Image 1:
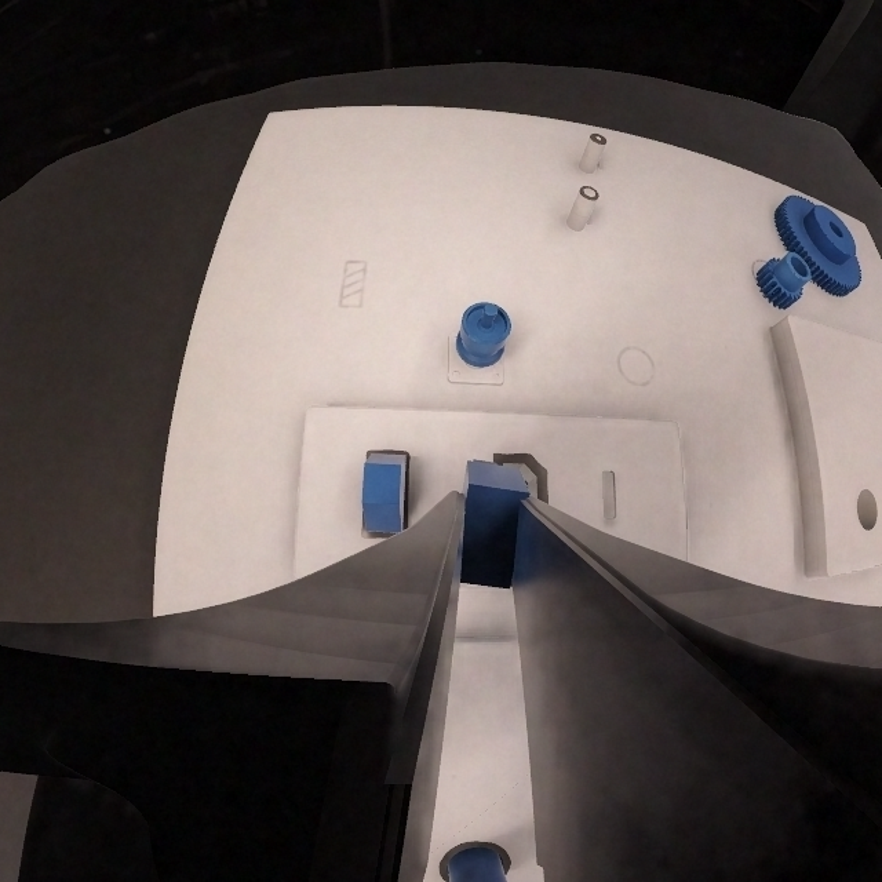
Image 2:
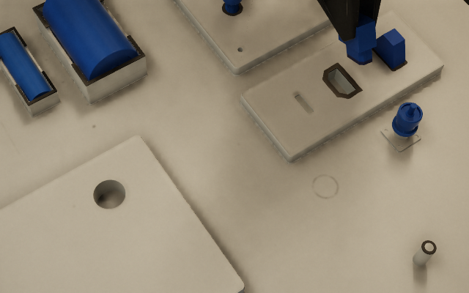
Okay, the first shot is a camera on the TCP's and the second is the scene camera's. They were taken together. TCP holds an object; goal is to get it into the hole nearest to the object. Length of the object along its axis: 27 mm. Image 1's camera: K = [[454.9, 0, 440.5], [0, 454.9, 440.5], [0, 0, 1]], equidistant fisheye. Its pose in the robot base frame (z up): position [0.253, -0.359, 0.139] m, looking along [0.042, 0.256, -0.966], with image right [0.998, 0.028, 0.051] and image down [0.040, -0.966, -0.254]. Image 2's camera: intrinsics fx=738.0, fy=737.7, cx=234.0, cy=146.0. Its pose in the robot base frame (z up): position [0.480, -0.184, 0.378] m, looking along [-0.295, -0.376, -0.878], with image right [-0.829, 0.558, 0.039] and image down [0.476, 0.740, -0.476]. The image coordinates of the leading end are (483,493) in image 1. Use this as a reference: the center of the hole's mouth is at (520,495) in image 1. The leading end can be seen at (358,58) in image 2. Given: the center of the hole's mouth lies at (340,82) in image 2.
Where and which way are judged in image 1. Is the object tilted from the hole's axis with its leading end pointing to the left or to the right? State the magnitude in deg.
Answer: Right, 5°
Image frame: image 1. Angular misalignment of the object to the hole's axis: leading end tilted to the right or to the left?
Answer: Right
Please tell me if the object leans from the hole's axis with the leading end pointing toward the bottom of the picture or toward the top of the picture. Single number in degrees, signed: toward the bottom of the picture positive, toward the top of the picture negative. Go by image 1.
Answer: -28
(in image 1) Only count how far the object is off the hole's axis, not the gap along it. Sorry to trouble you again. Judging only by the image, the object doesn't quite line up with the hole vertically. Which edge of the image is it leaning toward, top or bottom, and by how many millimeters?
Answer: Bottom, 1.3 mm
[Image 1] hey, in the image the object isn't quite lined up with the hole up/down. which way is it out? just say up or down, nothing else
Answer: down
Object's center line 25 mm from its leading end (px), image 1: (489,535)
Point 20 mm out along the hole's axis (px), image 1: (539,483)
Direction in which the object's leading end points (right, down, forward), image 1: [0.04, -0.22, 0.97]
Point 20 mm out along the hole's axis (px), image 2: (346,62)
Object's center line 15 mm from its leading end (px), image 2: (356,35)
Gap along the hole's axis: 12.6 mm
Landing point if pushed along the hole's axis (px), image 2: (354,70)
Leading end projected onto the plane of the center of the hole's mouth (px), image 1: (476,500)
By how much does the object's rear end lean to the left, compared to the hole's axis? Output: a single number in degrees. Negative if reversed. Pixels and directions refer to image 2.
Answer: 19
